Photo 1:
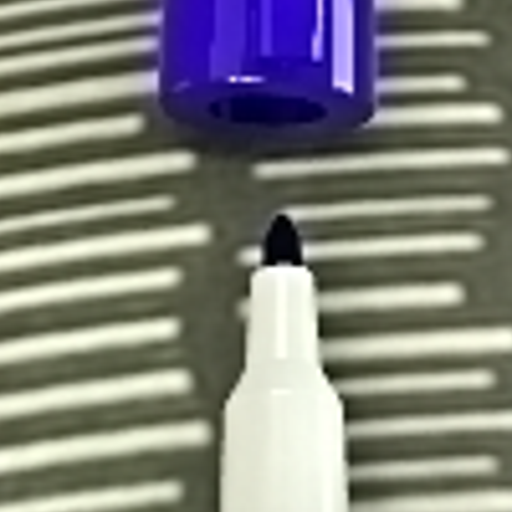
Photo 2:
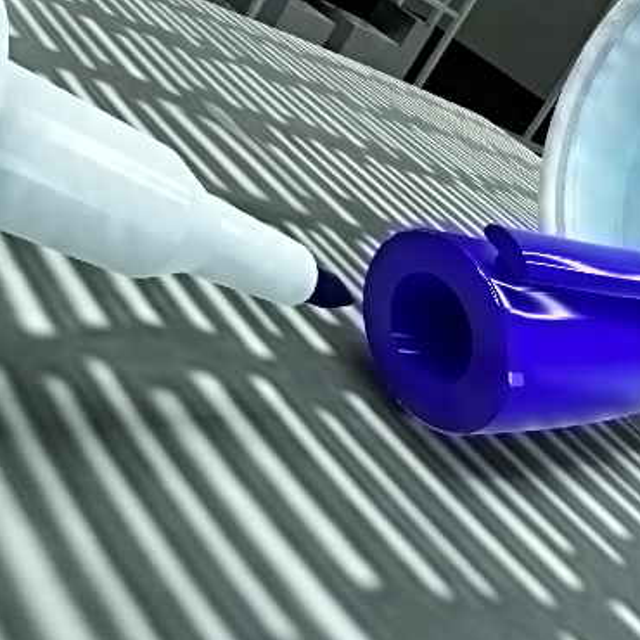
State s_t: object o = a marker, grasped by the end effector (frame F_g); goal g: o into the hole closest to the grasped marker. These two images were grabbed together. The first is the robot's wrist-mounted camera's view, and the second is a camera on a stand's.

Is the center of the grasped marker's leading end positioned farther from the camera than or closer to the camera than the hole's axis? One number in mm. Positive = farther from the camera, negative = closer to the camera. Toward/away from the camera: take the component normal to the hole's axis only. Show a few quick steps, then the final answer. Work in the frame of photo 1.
Photo 1: leading end at [281, 212], hole at [267, 108]
Photo 2: leading end at [352, 300], hole at [430, 328]
Let g be the gap along the axis, d the offset away from photo 1's camera, and s the offset to the right in photo 1
s ≈ 1.5 mm
In photo 1 it looks 11.0 mm out along the axis: 0.92 g + 0.38 d = 11.0
In photo 2 it looks -1.7 mm across the axis (down is positive): 0.83 d + 0.56 s = -1.7
Solving: g = 13.2 mm, d = -3.1 mm
Answer: -3.1
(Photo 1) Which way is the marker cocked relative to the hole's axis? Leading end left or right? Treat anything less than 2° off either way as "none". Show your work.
Leading end at [281, 212]
30 mm back along its center line: [284, 478]
If it were straight, that would be at [280, 495]
The difference has a component of 4.1 px right
At about 10.41 px/mm, that's 4.1 / 10.41 = 0.4 mm
Its rear end leans asin(0.4 / 30) = 1° that way, so its leading end points left
Answer: none
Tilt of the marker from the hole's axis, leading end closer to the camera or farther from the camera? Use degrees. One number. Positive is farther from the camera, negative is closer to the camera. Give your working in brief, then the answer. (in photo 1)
If it were straight, the marker would be seen about 72° from end-on
It's seen about 58° from end-on
Its rear end leans 72 - 58 = 14° closer to the camera, so its leading end points farther from the camera
Answer: 14
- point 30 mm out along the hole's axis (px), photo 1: [265, 374]
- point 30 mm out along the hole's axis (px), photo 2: [153, 303]
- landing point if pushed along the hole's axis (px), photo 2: [456, 311]
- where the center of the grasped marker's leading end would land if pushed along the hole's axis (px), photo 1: [282, 98]
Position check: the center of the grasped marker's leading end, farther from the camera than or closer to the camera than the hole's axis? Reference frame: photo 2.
closer
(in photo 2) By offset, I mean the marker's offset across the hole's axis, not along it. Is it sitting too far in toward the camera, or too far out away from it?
Too far in toward the camera
